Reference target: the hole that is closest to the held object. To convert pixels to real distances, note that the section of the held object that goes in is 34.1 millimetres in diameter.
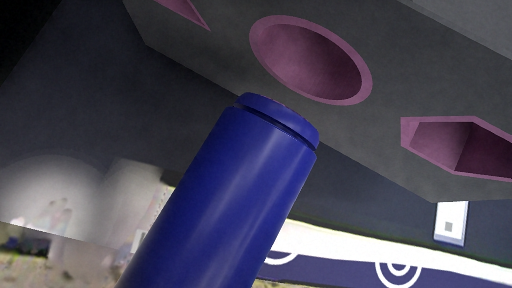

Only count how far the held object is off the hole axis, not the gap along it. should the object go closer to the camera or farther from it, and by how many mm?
closer to the camera, 5.3 mm
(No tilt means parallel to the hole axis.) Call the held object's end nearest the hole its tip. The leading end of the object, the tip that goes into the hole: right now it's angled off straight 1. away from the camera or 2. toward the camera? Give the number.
2
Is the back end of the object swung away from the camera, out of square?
Yes
